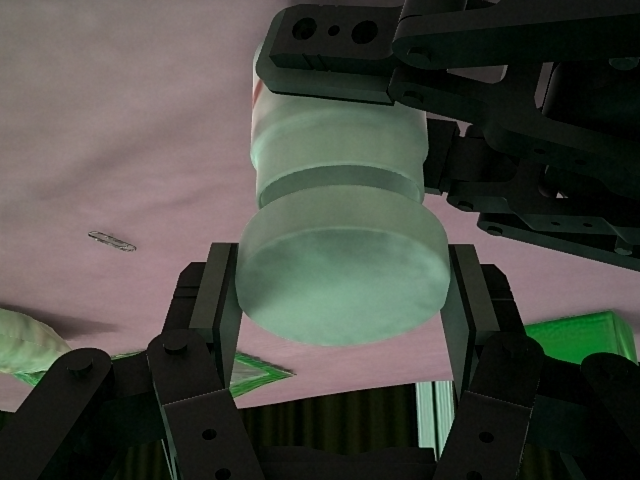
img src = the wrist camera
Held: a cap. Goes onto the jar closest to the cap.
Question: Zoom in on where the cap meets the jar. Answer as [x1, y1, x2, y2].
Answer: [160, 50, 510, 400]
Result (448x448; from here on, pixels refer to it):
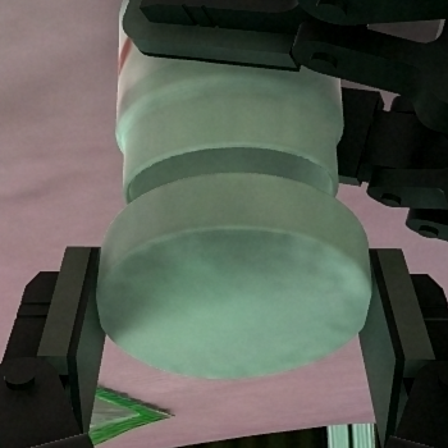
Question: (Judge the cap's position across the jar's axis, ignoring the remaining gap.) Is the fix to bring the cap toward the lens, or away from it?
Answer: Away from the lens, 2.3 mm.
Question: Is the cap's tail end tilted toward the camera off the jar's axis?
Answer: yes
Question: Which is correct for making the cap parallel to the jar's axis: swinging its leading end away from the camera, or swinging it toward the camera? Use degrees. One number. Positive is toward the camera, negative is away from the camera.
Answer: 15
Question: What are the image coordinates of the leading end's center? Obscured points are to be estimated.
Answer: (234, 257)
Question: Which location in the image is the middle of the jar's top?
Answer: (231, 195)
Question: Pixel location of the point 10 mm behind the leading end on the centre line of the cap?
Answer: (235, 298)
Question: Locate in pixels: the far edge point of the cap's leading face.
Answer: (235, 327)
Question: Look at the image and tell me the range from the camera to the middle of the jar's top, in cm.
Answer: 20.1 cm
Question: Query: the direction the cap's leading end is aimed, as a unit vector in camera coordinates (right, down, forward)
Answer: [0.00, -0.80, 0.60]
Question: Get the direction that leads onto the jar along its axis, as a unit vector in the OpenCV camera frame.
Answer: [-0.01, -0.93, 0.38]
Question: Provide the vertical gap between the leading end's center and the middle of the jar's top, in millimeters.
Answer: 14.9
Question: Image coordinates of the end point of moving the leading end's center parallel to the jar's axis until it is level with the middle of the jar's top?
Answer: (232, 191)
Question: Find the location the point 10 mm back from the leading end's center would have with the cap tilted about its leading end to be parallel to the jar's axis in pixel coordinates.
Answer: (235, 303)
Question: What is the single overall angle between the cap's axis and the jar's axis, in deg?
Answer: 15
